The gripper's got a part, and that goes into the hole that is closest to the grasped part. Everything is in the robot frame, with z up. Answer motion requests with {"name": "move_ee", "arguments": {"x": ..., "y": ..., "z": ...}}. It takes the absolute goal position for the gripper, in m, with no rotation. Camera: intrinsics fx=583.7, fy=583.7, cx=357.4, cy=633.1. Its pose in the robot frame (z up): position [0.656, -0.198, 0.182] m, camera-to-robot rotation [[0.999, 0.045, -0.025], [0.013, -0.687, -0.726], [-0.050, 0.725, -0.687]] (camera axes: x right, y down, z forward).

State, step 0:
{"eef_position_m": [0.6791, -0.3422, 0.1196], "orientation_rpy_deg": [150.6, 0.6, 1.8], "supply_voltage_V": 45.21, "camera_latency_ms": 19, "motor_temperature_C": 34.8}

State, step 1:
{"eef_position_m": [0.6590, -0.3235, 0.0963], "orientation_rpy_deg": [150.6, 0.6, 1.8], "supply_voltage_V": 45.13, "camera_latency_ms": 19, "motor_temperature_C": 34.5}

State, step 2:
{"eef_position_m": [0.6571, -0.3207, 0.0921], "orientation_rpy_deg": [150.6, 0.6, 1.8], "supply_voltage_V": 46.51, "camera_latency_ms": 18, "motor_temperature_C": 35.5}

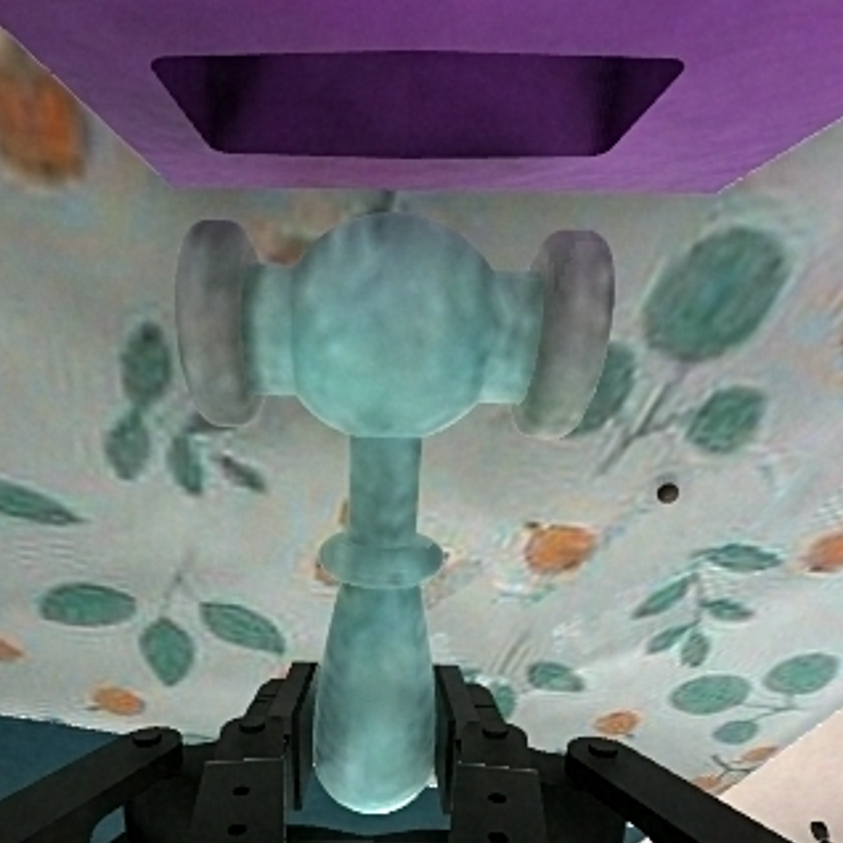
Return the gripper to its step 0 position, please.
{"name": "move_ee", "arguments": {"x": 0.6791, "y": -0.3422, "z": 0.1196}}
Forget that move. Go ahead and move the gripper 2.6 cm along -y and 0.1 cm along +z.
{"name": "move_ee", "arguments": {"x": 0.6571, "y": -0.3467, "z": 0.0931}}
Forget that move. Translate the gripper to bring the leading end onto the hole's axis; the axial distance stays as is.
{"name": "move_ee", "arguments": {"x": 0.6588, "y": -0.3191, "z": 0.0957}}
